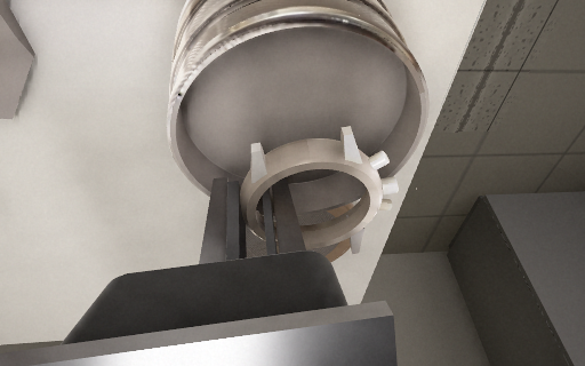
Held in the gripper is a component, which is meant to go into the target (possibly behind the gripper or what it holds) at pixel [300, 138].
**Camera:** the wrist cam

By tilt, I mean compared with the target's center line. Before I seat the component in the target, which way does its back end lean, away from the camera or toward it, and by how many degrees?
Toward the camera, by 2 degrees.
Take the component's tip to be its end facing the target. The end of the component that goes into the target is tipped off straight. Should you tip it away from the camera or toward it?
toward
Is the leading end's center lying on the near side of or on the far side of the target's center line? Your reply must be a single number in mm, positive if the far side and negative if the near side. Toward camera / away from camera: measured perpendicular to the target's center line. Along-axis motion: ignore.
18
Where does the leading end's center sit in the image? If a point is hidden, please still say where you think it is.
(309, 187)
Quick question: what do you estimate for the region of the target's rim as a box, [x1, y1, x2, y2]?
[175, 26, 420, 212]
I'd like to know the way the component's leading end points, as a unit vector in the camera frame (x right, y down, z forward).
[-0.11, -0.72, 0.68]
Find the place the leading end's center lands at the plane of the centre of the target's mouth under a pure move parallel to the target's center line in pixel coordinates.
(308, 182)
